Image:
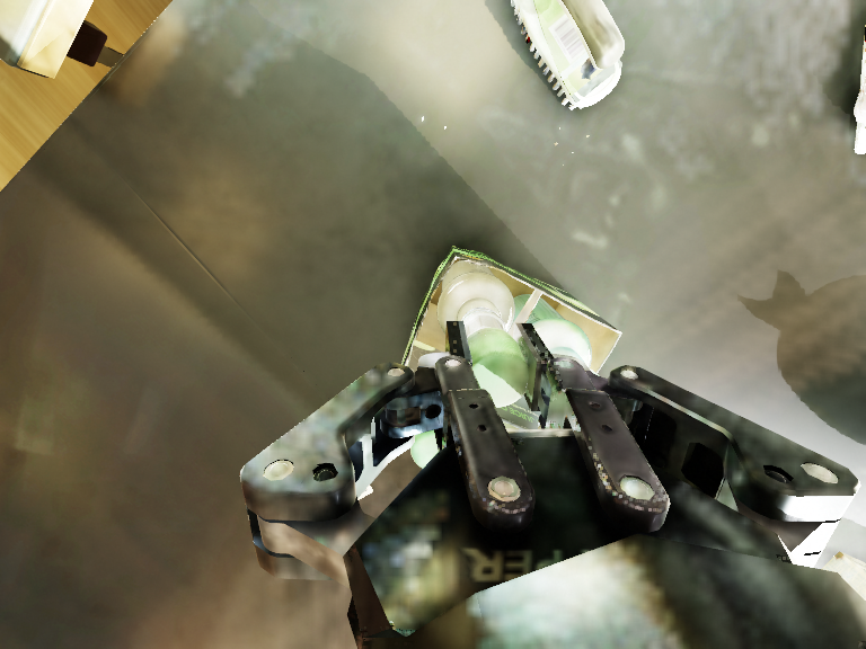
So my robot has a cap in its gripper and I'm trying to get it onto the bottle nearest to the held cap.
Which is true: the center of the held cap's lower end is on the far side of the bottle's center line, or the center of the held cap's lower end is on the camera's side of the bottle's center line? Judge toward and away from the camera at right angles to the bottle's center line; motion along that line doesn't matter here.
Camera's side
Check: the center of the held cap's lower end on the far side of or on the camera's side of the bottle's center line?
Camera's side
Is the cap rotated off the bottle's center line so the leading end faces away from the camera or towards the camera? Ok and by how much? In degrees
Towards, 7 deg
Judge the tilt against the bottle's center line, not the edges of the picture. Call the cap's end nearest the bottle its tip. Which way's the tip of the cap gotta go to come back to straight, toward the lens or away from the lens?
Away
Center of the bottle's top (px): (486, 346)
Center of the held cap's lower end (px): (488, 353)
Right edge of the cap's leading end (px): (517, 345)
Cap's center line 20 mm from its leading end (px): (496, 377)
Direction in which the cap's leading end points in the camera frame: [-0.02, -0.39, 0.92]
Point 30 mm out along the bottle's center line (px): (494, 372)
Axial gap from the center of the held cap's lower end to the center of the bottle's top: 13.1 mm
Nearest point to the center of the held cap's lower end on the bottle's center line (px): (489, 357)
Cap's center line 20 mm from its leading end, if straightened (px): (494, 372)
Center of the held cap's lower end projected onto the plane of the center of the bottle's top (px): (486, 343)
